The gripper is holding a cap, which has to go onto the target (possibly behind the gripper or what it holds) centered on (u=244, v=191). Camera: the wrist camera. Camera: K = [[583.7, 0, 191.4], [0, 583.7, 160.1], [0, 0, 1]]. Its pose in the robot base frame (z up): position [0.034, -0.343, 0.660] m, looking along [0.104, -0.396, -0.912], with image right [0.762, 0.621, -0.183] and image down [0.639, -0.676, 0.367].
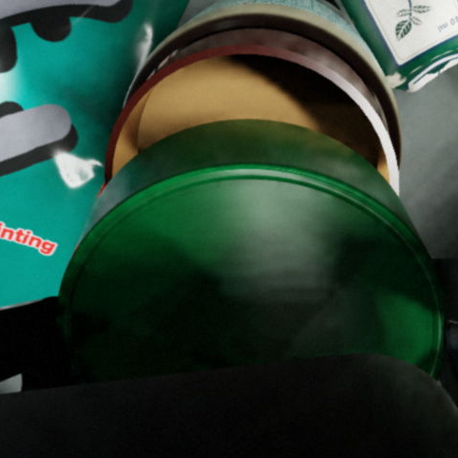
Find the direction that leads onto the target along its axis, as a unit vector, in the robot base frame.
[0.00, 0.00, -1.00]

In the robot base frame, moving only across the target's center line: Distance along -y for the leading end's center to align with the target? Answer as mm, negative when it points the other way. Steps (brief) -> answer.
Move right ≈ -3.6 mm, along [0.86, 0.51, 0.00]
Move farther from the camera ≈ -15.8 mm, along [0.51, -0.86, 0.00]
y: -3.6 × 0.51 + -15.8 × -0.86 = 11.8 mm
Answer: -11.8

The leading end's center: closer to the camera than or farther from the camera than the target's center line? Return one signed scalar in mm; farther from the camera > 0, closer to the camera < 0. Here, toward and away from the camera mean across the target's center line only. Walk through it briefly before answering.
Leading end at (245, 277), target at (244, 191)
Gap along the axis ≈ 6.0 mm
Pushed straight on, it lands at (248, 261)
Its miss has a component of 67.6 px farther from the camera
Scale that way ≈ 4.28 px/mm
Offset = 67.6 / 4.28 = 15.8 mm
Answer: +15.8

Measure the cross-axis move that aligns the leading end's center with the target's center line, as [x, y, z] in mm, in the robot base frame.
[-11.2, 11.7, 0.0]

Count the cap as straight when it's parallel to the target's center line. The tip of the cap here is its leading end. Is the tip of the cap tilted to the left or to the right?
The tip is tilted to the left.

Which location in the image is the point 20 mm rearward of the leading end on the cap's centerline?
(247, 343)

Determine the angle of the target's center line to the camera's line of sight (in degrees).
25°

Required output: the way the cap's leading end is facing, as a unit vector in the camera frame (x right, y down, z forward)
[0.07, -0.38, 0.92]

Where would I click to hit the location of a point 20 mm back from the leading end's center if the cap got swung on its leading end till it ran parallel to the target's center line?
(233, 341)
